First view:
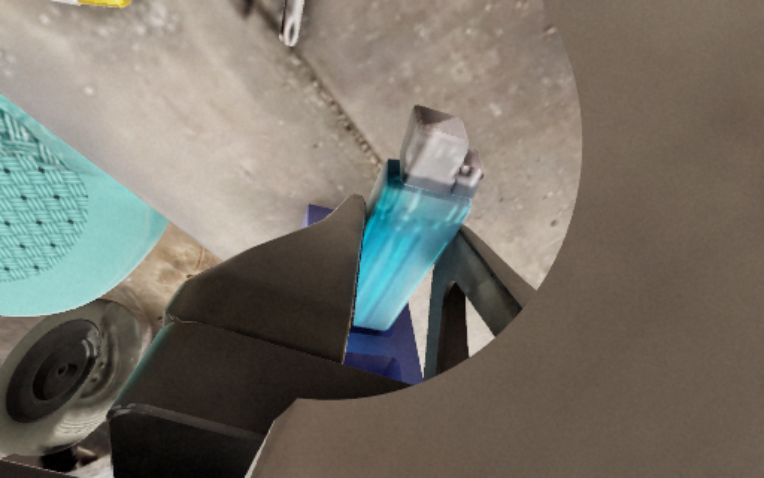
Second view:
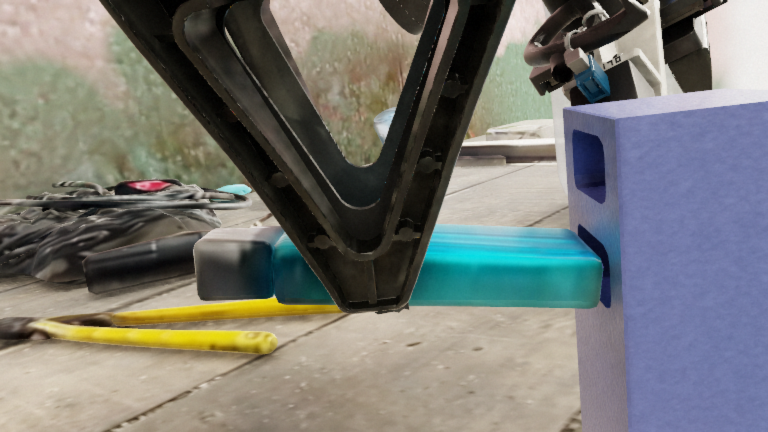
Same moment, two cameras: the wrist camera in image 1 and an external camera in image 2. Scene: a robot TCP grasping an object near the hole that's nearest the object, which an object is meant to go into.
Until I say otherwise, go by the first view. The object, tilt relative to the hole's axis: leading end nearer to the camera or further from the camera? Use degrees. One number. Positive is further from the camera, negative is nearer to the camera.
9

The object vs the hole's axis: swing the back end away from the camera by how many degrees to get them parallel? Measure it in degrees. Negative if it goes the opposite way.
9

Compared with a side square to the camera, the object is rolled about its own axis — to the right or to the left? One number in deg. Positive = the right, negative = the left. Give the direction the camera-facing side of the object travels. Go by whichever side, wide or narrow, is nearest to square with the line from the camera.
21

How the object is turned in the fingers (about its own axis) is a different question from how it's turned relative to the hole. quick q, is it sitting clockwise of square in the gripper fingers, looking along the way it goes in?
no

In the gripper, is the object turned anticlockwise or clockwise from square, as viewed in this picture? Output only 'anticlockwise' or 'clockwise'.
anticlockwise

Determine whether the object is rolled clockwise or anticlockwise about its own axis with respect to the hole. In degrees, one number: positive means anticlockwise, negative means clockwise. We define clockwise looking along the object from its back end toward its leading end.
-2

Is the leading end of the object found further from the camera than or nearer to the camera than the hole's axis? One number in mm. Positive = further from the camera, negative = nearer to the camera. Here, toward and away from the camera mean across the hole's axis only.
-0.5
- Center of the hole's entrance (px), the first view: [360, 318]
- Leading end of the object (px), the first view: [357, 315]
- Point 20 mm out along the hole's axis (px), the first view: [379, 281]
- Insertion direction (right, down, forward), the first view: [-0.35, 0.73, 0.58]
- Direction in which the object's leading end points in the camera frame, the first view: [-0.30, 0.65, 0.70]
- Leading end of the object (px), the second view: [589, 267]
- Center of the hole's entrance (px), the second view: [592, 264]
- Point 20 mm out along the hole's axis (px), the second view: [499, 273]
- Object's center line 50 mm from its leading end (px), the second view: [356, 264]
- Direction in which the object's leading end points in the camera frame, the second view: [1.00, 0.01, 0.01]
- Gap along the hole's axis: 1.1 mm
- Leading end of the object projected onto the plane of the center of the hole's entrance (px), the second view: [594, 267]
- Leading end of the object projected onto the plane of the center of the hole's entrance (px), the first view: [356, 317]

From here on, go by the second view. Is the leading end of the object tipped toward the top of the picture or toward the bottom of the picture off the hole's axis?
Down
